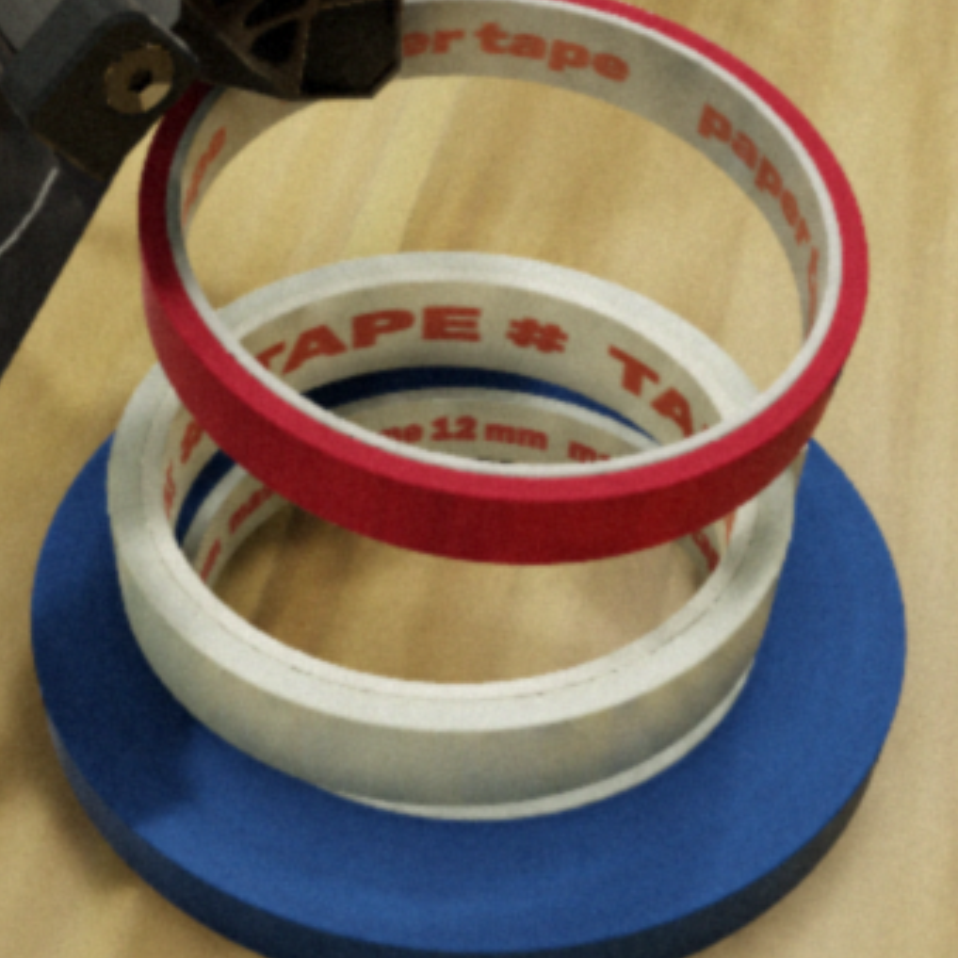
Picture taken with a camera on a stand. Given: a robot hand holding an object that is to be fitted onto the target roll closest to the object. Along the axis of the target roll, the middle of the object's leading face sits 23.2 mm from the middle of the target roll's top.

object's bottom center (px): (494, 286)
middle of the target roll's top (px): (459, 460)
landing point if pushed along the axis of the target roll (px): (484, 431)
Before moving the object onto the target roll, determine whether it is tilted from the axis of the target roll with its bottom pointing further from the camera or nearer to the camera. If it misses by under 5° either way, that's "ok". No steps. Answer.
further
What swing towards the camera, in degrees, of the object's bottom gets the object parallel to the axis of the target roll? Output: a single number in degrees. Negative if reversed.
7
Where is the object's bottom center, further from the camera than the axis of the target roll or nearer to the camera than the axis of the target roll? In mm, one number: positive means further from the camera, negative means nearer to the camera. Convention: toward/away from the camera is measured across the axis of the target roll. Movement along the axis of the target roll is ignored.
5.8
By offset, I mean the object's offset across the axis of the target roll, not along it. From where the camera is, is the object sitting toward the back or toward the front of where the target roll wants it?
back
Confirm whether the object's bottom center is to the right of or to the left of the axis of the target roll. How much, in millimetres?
right, 3.0 mm
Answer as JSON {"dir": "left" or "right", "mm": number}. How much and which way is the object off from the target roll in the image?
{"dir": "right", "mm": 3.0}
